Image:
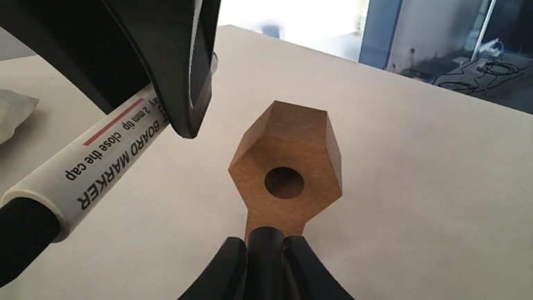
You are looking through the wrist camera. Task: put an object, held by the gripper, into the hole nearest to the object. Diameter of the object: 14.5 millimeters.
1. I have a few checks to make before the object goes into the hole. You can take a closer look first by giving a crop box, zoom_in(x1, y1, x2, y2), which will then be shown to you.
zoom_in(140, 100, 340, 300)
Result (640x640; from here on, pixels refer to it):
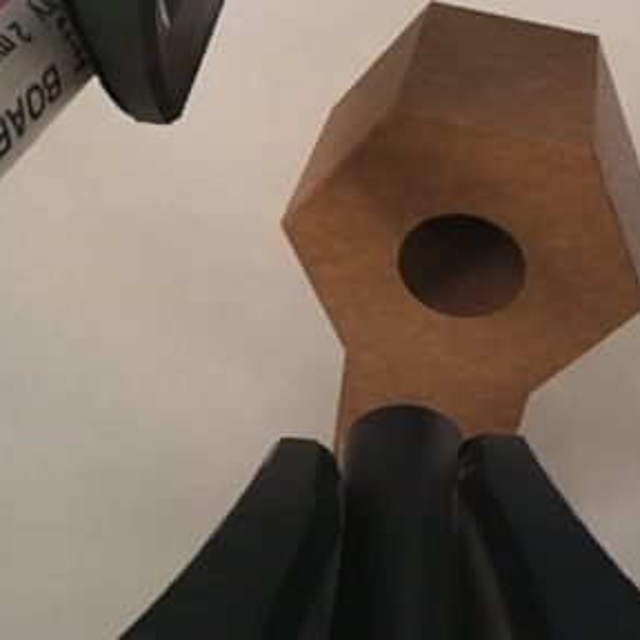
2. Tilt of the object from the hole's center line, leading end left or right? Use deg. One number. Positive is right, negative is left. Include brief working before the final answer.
Leading end at (403,448)
20 mm back along its center line: (401,600)
If it were straight, that would be at (370,597)
The difference has a component of 30.1 px right
At about 10.08 px/mm, that's 30.1 / 10.08 = 3.0 mm
Its tail end leans asin(3.0 / 20) = 9° that way, so its leading end points left
Final answer: -9
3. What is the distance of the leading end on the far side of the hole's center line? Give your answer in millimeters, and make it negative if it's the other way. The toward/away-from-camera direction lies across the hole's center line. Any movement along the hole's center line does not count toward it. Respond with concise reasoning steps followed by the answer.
Leading end at (403,448), hole at (461,267)
Gap along the axis ≈ 23.9 mm
Pushed straight in, it lands at (433,315)
Its miss has a component of 52.7 px farther from the camera
Scale that way ≈ 5.96 px/mm
Offset = 52.7 / 5.96 = 8.8 mm
Final answer: 8.8
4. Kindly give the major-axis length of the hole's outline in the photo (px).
130
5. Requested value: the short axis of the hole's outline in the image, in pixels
102
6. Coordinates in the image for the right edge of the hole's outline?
(525,281)
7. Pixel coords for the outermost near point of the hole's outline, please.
(472,215)
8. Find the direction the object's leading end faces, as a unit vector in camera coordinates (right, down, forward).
[0.01, -0.53, 0.85]
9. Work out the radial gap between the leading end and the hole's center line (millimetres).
9.1
